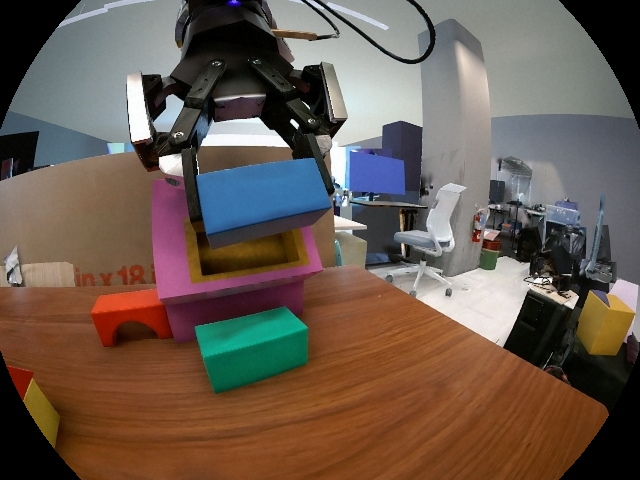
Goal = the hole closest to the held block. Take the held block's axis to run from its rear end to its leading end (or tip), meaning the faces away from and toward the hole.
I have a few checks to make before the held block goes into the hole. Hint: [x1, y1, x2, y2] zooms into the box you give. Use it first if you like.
[140, 130, 330, 320]
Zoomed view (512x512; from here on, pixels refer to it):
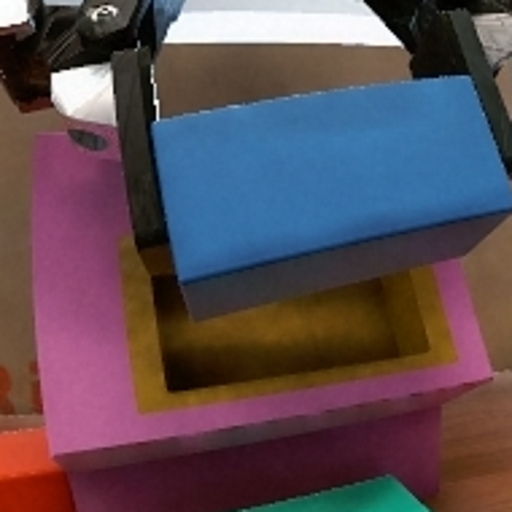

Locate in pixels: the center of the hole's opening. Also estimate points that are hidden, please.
(293, 303)

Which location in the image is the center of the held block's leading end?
(317, 223)

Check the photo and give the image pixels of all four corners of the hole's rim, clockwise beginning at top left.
(147, 247), (399, 230), (431, 352), (167, 393)

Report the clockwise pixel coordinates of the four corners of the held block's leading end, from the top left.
(164, 190), (427, 140), (466, 256), (192, 324)

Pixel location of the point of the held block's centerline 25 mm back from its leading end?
(335, 171)

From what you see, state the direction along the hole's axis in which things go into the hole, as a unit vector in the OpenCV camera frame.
[-0.50, 0.36, 0.79]

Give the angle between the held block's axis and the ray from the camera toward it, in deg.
22.1°

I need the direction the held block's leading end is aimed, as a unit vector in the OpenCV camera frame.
[-0.37, 0.25, 0.90]

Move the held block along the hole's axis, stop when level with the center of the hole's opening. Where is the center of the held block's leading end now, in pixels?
(292, 263)

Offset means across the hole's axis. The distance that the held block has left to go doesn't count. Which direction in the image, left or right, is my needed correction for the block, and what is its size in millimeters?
Right, 1.4 mm

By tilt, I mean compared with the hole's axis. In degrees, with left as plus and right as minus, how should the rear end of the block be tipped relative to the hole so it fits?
-8.2°

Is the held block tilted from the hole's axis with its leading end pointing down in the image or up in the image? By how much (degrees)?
Up, 8.2°

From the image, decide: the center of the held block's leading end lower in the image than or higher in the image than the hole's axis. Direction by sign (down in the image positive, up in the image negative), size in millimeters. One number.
-9.8

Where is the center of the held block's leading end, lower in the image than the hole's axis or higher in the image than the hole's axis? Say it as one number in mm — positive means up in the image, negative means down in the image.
9.8

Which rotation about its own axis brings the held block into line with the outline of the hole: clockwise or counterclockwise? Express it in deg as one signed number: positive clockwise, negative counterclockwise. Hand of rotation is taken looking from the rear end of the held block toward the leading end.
5.1

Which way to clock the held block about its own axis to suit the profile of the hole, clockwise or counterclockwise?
Clockwise
